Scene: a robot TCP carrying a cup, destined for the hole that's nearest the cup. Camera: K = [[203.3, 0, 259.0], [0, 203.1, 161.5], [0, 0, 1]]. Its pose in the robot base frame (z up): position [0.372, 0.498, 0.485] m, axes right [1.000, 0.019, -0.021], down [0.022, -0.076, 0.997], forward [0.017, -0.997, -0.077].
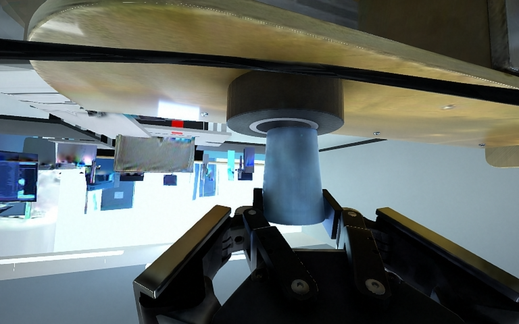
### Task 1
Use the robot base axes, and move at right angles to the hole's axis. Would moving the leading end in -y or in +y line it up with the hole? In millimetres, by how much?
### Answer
Can't tell exactly from this view: probably between 2 mm -y and 10 mm +y. A closer look or another angle would help.
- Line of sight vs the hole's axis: 76°

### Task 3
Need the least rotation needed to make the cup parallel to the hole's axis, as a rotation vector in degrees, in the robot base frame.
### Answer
[-4, -1, 0]
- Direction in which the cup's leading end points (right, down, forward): [0.00, -1.00, 0.01]
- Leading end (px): [291, 130]
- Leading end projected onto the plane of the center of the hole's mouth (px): [291, 128]
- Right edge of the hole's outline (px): [311, 127]
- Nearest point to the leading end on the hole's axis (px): [283, 130]
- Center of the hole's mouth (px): [283, 127]

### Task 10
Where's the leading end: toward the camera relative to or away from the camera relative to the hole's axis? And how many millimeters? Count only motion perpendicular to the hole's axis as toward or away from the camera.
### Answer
Hard to tell from this view: somewhere between 8 mm toward and 5 mm away. I'd look again from closer, or from another side.

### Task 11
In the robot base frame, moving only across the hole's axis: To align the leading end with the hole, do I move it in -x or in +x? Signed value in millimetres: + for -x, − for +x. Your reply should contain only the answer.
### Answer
6
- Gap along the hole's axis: 2 mm

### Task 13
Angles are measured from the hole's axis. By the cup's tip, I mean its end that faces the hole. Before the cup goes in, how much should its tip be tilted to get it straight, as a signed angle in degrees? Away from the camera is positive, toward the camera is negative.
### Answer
+4°

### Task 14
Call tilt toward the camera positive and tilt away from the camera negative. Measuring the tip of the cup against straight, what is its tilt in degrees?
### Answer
+4°
